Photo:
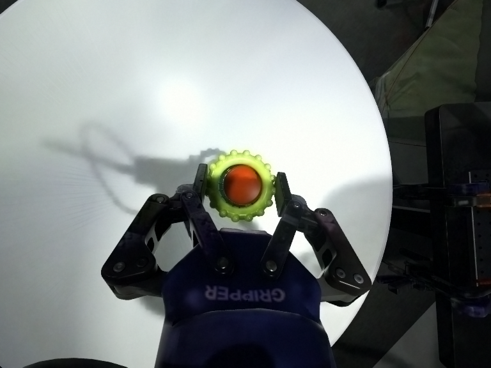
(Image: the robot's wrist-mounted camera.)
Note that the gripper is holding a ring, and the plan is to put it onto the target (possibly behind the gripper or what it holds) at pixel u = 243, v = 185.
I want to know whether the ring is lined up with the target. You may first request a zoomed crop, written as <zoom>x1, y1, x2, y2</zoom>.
<zoom>200, 140, 300, 240</zoom>
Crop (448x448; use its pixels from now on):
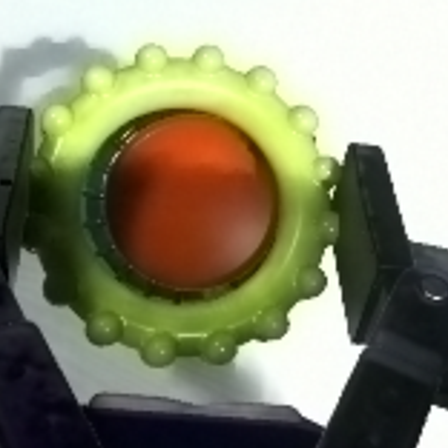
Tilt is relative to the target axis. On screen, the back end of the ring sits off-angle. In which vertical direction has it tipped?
Up
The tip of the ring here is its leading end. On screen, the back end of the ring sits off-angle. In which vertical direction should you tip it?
Down
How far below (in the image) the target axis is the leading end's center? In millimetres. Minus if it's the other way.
1.6
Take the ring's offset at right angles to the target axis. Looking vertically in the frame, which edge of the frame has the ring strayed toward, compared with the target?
The bottom edge
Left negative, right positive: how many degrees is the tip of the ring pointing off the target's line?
-7°
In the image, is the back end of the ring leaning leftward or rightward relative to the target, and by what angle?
Rightward, 7°
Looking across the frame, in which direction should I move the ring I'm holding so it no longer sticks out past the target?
To the right.
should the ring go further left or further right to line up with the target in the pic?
further right
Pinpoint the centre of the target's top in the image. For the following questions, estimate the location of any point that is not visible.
(192, 202)
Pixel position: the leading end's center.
(178, 210)
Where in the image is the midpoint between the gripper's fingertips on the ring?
(187, 140)
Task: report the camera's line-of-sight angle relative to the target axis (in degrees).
0 degrees
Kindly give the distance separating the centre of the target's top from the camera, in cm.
20.5 cm
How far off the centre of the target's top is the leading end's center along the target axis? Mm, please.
Hard to tell when looking along the axis: probably 4 to 26 mm. A look from the side would help.
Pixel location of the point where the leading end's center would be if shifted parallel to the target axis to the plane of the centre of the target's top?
(178, 209)
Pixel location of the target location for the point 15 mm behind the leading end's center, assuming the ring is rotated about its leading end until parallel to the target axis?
(177, 210)
